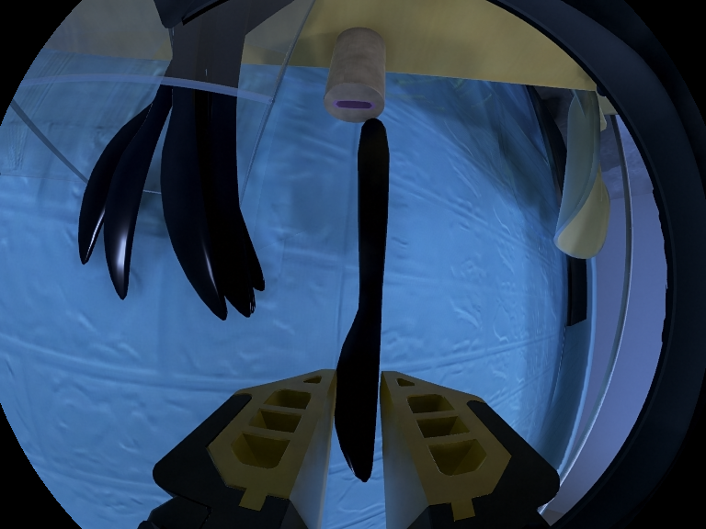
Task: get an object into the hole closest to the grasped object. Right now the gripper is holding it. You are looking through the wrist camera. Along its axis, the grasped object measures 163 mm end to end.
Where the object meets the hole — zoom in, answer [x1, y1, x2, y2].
[280, 80, 440, 240]
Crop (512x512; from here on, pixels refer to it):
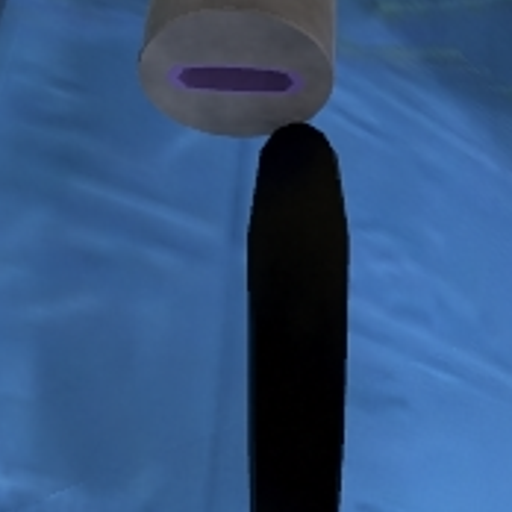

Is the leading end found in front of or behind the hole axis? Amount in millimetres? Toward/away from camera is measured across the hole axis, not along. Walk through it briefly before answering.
Leading end at [300, 127], hole at [235, 79]
Gap along the axis ≈ 1.2 mm
Pushed straight in, it lands at [300, 121]
Its miss has a component of 37.4 px away from the viewer
Scale that way ≈ 4.36 px/mm
Offset = 37.4 / 4.36 = 8.6 mm
Final answer: 8.6 mm behind

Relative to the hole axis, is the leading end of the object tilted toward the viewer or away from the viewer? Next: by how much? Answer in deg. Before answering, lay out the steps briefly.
Leading end at [300, 127]
50 mm back along its center line: [286, 436]
If it were straight, that would be at [283, 439]
The difference has a component of 2.6 px toward the viewer
At about 2.59 px/mm, that's 2.6 / 2.59 = 1.0 mm
Its tail end leans asin(1.0 / 50) = 1° that way, so its leading end points away from the viewer
Final answer: 1 degree away
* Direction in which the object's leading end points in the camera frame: [0.06, -0.99, 0.16]
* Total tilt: 1 degree
